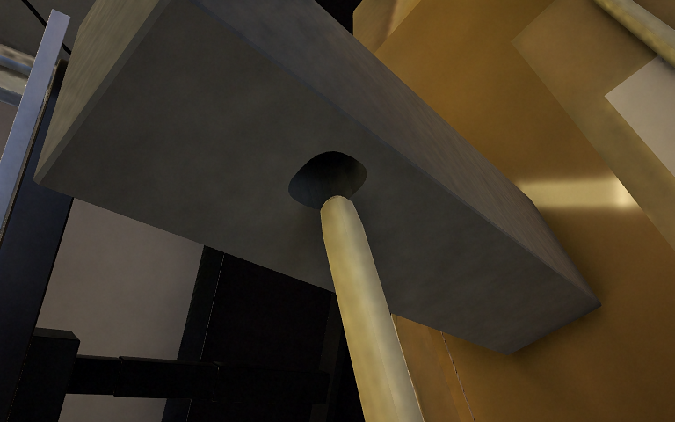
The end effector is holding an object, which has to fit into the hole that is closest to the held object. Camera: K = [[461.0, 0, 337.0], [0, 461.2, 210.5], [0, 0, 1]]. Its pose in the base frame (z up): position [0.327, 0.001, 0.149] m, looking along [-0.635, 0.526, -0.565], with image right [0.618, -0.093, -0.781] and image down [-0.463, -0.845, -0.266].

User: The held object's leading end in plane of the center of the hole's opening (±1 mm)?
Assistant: No
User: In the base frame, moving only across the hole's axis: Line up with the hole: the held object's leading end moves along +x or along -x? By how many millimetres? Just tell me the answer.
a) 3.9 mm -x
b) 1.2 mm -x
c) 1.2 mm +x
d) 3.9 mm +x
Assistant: b
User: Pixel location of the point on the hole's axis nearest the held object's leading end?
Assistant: (337, 213)
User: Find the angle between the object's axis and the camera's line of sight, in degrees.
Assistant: 56°
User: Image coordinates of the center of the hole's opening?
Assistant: (327, 182)
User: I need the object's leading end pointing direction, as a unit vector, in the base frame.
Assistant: [-0.10, 0.99, 0.08]
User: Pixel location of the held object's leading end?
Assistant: (335, 202)
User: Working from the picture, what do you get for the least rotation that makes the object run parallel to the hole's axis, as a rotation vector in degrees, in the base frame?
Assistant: [-4, -1, 6]
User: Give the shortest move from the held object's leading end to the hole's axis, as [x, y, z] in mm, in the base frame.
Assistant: [-1.2, -0.3, -1.2]
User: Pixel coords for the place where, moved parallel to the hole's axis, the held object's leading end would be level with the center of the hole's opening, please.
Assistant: (326, 171)
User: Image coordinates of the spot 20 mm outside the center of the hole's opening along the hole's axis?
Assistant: (378, 357)
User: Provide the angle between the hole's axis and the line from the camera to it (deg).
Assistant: 46°
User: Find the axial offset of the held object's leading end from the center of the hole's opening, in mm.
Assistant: 4.6 mm
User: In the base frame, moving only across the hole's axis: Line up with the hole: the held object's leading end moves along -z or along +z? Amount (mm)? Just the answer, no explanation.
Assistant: -z, 1.2 mm
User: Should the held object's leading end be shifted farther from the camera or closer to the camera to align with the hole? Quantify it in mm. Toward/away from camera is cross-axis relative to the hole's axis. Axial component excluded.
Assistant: Farther, 1.7 mm
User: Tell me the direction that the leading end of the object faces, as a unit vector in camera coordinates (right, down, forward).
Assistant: [-0.22, -0.81, 0.54]
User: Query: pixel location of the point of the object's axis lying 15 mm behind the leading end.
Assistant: (375, 351)
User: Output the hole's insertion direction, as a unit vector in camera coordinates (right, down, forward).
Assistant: [-0.22, -0.73, 0.64]
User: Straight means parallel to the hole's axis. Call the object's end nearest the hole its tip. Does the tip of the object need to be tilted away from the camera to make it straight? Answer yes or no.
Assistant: yes
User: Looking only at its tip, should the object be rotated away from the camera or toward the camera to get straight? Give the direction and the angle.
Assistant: Away from the camera, 7°
